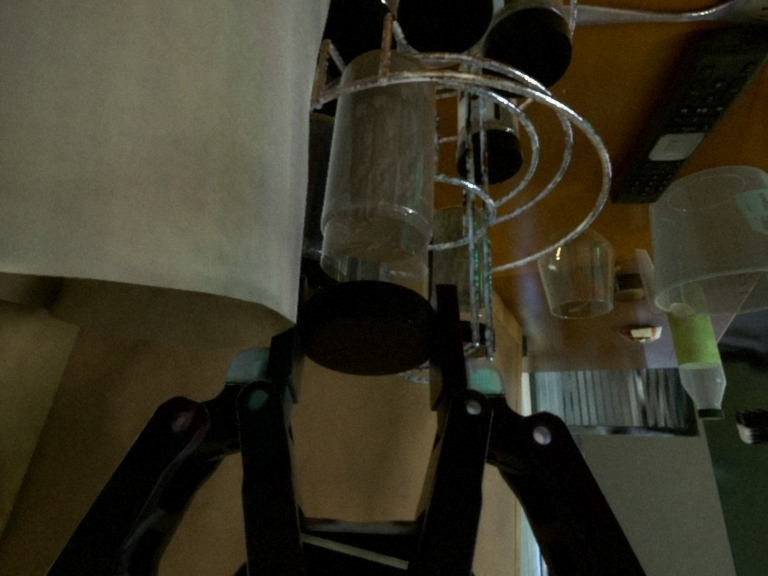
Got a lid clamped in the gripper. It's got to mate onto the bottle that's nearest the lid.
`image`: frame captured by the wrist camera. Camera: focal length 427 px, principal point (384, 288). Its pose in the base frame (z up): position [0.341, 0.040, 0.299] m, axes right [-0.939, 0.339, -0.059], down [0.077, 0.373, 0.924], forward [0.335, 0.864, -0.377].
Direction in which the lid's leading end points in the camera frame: [0.02, -0.82, 0.57]
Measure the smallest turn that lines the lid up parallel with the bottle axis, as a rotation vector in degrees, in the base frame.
[-11, 7, 0]
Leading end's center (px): (369, 317)
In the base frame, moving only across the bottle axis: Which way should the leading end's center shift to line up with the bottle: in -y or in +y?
+y
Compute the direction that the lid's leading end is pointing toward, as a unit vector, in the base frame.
[0.11, 0.19, -0.97]
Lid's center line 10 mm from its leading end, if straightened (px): (367, 345)
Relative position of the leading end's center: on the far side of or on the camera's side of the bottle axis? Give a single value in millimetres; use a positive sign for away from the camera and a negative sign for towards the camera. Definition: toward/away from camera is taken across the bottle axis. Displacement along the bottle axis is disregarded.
-3
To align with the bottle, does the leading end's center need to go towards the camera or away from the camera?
Away
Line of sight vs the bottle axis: 62 degrees
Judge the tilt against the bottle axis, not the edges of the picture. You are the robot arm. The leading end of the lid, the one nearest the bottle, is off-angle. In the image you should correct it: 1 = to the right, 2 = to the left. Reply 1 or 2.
1
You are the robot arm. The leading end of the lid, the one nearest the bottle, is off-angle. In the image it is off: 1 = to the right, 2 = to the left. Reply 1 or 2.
2
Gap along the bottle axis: 32 mm
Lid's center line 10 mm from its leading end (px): (368, 343)
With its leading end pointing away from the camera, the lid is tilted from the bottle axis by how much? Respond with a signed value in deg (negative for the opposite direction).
+13
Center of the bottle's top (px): (376, 241)
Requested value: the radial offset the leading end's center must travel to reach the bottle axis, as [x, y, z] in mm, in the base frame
[0.8, 3.1, 0.0]
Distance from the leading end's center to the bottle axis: 3 mm
